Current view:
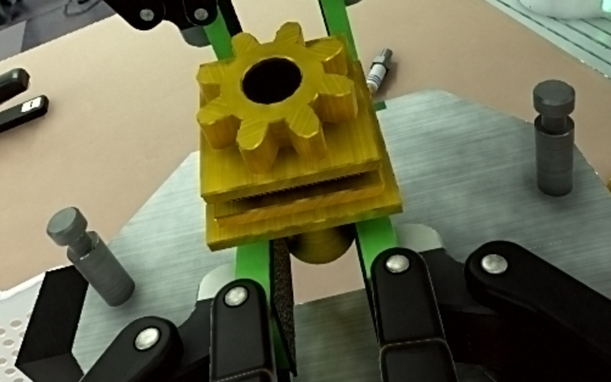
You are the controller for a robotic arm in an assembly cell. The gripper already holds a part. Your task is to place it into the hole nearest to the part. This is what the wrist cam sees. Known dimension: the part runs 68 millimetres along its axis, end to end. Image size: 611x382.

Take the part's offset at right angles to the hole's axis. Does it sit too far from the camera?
No.
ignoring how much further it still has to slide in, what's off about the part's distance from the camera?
it's too close
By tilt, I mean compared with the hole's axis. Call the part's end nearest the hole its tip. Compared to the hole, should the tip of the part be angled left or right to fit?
Right.
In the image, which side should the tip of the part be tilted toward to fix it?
Right
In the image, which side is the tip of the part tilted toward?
Left
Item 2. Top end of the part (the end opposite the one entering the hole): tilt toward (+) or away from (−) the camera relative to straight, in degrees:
12°
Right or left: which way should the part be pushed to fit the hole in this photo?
It should be pushed to the right.
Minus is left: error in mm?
-1.8 mm
